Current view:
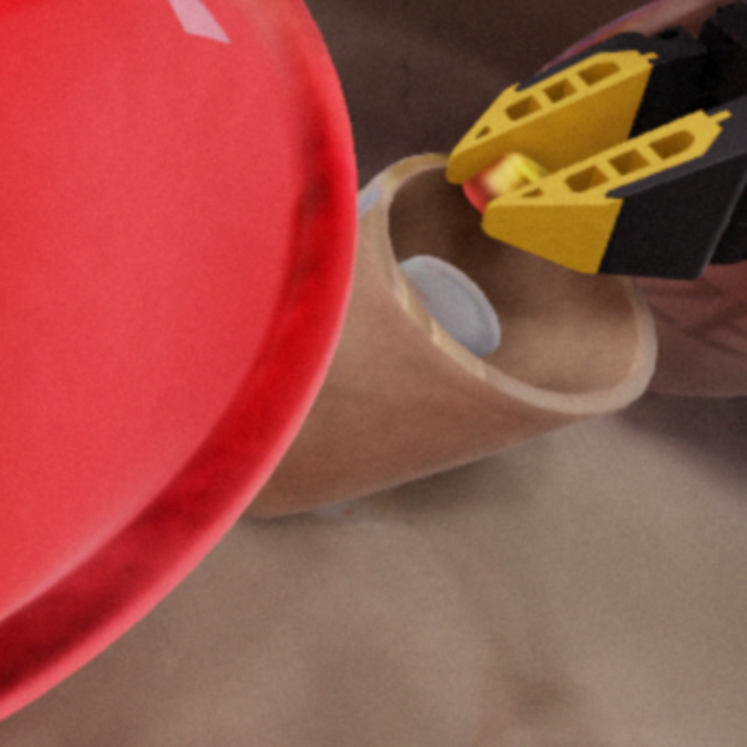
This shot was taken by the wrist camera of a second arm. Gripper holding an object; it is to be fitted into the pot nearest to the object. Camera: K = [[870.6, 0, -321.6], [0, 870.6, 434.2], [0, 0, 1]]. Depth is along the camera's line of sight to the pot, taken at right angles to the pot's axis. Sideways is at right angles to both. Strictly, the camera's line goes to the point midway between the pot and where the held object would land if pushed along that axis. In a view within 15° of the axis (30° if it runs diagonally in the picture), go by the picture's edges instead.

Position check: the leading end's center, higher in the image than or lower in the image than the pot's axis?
higher
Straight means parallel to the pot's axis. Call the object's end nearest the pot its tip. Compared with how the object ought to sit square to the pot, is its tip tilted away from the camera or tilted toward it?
Toward it
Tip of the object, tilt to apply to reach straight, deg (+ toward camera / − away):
-12.8°
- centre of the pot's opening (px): (514, 273)
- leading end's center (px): (493, 207)
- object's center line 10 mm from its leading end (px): (519, 189)
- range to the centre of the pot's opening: 50.4 cm
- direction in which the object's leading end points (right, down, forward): [-0.33, 0.50, 0.80]
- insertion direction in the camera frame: [-0.16, 0.40, 0.90]
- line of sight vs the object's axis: 75.1 deg
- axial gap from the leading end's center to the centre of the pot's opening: 6.0 mm
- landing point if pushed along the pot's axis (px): (479, 216)
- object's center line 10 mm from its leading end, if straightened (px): (517, 191)
